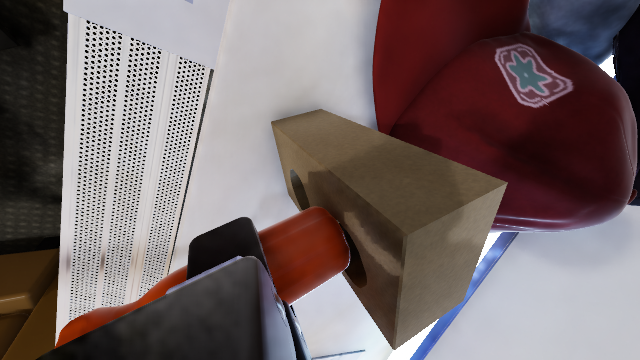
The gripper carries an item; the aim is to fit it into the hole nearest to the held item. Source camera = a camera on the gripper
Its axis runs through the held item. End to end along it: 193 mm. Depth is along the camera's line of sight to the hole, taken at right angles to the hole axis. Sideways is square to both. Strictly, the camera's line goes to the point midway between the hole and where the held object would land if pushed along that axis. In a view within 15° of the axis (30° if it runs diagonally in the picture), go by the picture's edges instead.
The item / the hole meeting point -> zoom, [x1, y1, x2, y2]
[270, 150, 440, 320]
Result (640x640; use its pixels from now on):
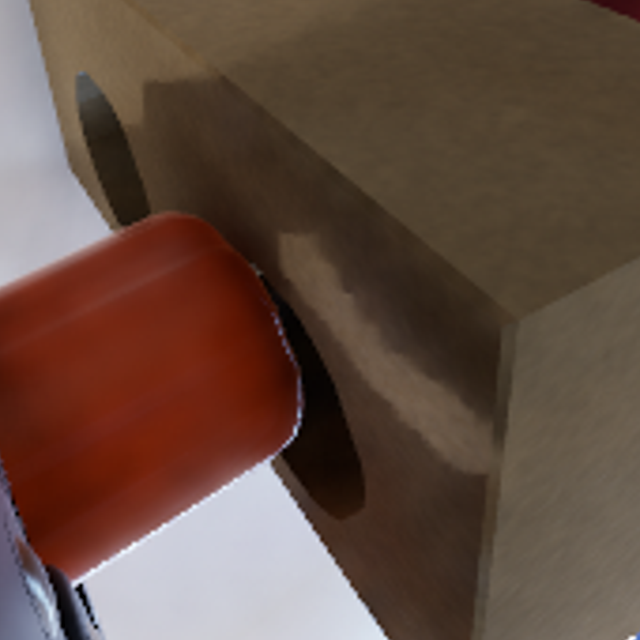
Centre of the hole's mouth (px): [281, 384]
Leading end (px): [245, 315]
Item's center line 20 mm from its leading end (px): [86, 402]
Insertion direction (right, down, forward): [0.89, -0.33, 0.31]
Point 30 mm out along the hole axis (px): [25, 512]
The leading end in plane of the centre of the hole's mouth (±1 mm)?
Yes
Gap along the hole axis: 1 mm
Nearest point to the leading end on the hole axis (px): [276, 387]
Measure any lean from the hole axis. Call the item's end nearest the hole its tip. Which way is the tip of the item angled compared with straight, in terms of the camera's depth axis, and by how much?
Away from the camera, 2°
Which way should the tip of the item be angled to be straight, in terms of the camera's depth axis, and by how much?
Toward the camera, 2°
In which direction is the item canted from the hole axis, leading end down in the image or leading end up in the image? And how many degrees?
Up, 4°
